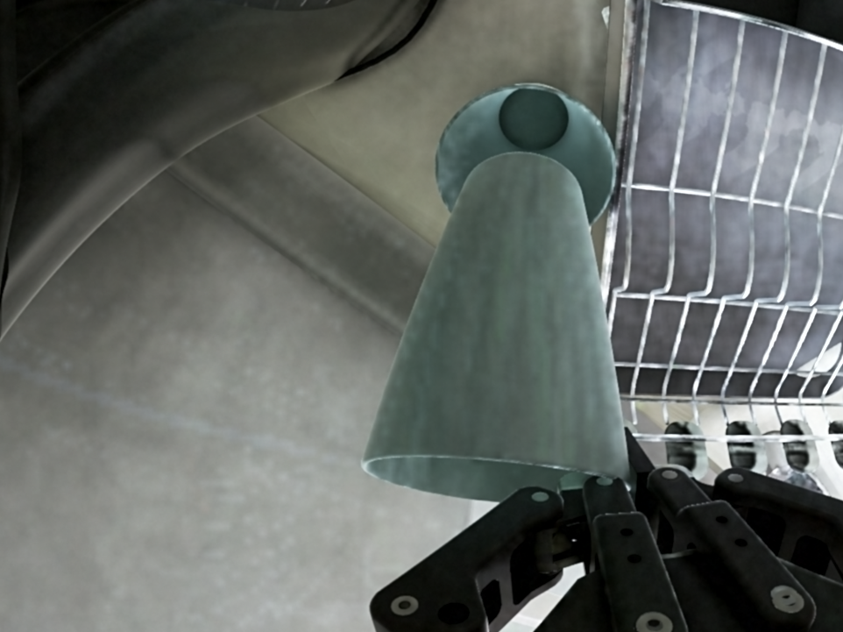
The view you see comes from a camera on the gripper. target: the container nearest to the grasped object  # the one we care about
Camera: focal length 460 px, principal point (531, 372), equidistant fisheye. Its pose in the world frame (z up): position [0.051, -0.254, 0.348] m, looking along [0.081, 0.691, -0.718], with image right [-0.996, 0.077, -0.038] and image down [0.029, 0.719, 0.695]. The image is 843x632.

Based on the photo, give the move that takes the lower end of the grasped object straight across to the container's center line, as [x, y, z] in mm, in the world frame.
[-0.3, -4.3, 0.0]
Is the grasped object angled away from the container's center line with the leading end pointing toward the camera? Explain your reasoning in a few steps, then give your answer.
If it were straight, the grasped object would be seen about 22° from end-on
It's seen about 45° from end-on
Its rear end leans 45 - 22 = 23° away from the camera, so its leading end points toward the camera
Answer: yes
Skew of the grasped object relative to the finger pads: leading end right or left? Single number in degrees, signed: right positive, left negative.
+7
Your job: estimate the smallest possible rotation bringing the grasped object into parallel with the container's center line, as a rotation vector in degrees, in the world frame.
[23, -4, 0]
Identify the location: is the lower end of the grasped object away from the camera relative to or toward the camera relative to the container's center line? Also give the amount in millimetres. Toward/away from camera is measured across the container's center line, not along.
4.3 mm away
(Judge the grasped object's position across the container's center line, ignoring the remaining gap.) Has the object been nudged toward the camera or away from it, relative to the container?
Away from it
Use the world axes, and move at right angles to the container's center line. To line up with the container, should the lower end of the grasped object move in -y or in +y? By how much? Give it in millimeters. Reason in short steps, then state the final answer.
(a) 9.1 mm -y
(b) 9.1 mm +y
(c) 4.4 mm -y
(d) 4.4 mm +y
Move right ≈ -0.7 mm, along [-0.98, 0.22, 0.00]
Move away from the camera ≈ -4.3 mm, along [0.22, 0.98, 0.00]
y: -0.7 × 0.22 + -4.3 × 0.98 = -4.4 mm
Answer: c
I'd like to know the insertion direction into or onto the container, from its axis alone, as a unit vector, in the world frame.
[0.00, 0.00, -1.00]
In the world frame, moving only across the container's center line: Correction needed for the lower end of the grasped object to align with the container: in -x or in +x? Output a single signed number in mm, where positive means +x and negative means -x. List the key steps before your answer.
Move right ≈ -0.7 mm, along [-0.98, 0.22, 0.00]
Move away from the camera ≈ -4.3 mm, along [0.22, 0.98, 0.00]
x: -0.7 × -0.98 + -4.3 × 0.22 = -0.3 mm
Answer: -0.3
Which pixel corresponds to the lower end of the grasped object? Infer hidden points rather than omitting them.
(523, 192)
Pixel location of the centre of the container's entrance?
(524, 173)
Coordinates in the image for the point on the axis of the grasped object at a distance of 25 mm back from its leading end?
(518, 233)
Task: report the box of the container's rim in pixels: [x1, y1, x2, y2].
[438, 88, 612, 248]
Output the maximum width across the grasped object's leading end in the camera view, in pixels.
113
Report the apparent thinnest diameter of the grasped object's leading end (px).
78
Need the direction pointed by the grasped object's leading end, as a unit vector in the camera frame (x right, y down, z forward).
[0.07, -0.92, 0.39]
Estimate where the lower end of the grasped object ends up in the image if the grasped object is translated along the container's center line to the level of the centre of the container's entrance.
(524, 181)
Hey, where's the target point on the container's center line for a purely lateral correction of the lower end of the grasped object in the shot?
(522, 184)
